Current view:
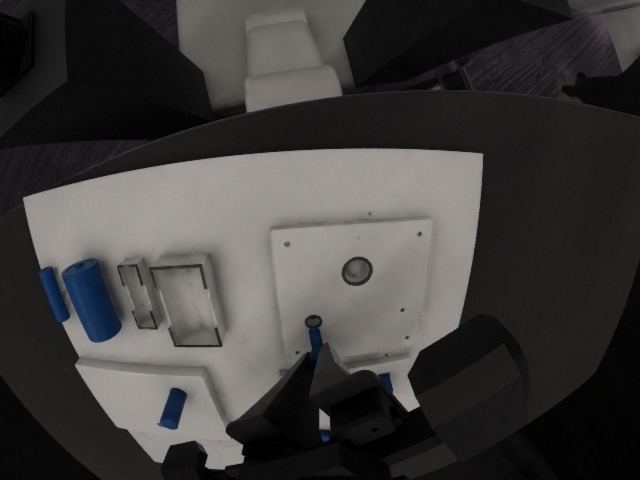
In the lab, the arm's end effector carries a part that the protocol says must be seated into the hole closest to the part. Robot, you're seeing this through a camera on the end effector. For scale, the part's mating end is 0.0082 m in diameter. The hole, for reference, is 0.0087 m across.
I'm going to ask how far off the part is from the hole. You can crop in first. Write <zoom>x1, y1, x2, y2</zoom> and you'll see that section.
<zoom>250, 280, 350, 380</zoom>
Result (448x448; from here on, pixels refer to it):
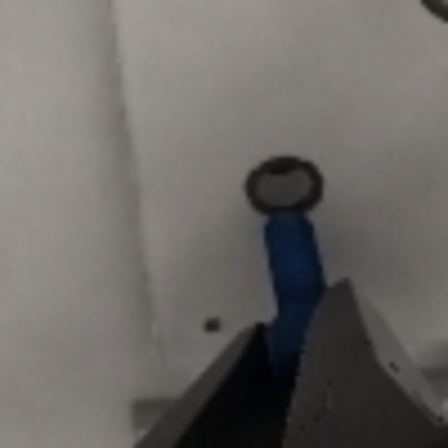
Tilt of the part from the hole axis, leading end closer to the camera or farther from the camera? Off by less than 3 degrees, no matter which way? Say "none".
closer
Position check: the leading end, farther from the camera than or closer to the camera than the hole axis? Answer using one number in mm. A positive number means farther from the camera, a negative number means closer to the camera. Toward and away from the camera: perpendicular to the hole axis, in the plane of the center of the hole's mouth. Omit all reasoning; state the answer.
5
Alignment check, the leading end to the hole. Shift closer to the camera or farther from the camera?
closer
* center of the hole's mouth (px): [284, 188]
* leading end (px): [287, 227]
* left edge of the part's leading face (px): [262, 232]
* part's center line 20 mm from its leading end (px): [308, 324]
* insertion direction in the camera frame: [-0.12, -0.32, 0.94]
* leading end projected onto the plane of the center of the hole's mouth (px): [285, 213]
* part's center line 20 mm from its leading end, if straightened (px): [302, 307]
